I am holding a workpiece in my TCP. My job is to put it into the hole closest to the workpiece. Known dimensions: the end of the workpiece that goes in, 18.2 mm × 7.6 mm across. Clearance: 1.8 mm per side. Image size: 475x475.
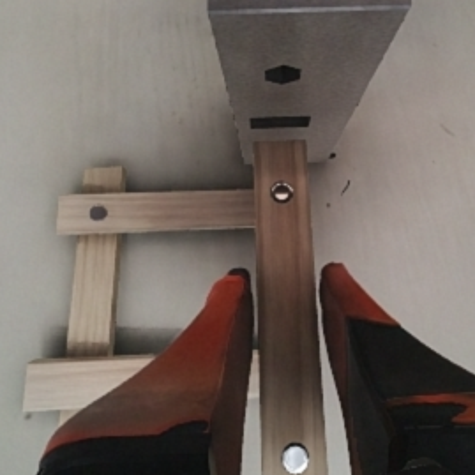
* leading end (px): (279, 143)
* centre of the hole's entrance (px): (279, 122)
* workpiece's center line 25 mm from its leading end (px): (282, 215)
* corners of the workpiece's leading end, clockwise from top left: (252, 141), (306, 139), (304, 146), (253, 148)
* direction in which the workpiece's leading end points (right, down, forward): [-0.04, -0.96, 0.27]
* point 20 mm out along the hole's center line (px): (281, 176)
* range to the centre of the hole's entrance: 14.1 cm
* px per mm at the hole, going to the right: 2.8
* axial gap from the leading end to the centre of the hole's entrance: 9.1 mm
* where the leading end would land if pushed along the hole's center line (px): (278, 119)
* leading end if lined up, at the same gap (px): (280, 146)
